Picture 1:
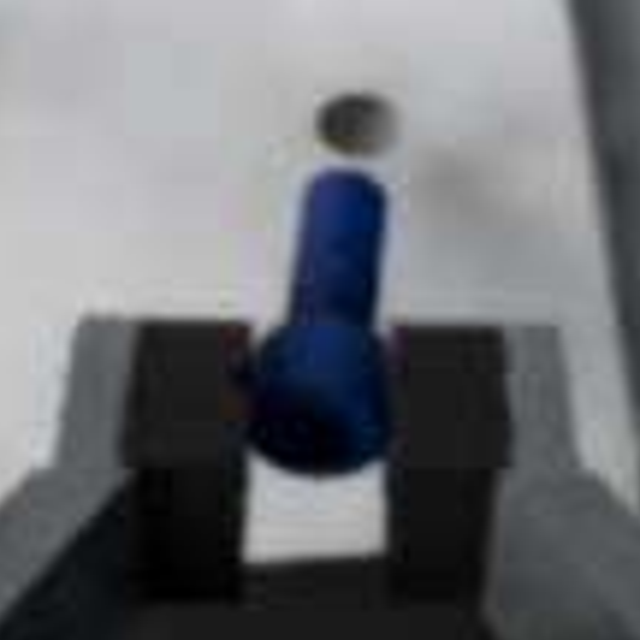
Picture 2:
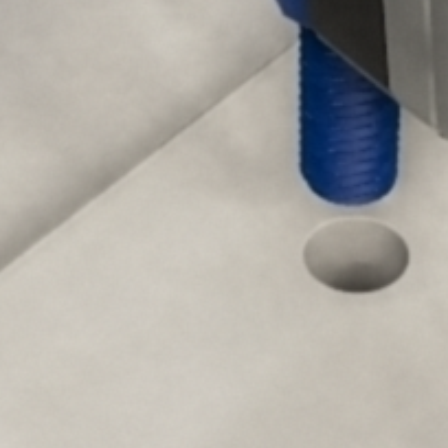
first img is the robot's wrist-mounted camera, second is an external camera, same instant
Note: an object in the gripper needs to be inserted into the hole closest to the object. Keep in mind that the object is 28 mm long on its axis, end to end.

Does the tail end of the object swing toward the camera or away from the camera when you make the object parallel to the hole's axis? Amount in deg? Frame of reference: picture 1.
away, 1°
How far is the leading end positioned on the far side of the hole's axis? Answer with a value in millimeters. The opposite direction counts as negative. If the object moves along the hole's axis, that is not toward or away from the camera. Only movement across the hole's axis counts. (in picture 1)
-2
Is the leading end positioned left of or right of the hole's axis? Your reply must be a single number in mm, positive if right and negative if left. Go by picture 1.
-1
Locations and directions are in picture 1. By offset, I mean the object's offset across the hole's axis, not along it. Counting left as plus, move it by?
-1 mm
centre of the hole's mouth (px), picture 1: (361, 127)
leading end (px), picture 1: (346, 196)
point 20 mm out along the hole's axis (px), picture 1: (346, 276)
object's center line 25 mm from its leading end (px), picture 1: (320, 403)
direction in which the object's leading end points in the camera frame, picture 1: [0.02, -0.60, 0.80]
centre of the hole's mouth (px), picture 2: (356, 253)
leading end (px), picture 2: (348, 171)
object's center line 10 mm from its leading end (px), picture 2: (350, 83)
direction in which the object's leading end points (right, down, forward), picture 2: [0.06, 0.70, 0.71]
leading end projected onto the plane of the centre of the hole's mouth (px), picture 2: (345, 266)
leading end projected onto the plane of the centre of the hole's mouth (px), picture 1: (354, 115)
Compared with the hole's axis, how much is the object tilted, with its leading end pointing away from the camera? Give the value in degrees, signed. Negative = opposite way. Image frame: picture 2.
1
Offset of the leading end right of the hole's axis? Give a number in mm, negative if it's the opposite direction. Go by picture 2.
-1
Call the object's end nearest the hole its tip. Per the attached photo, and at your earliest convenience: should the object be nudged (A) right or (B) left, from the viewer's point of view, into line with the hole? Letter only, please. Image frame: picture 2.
A
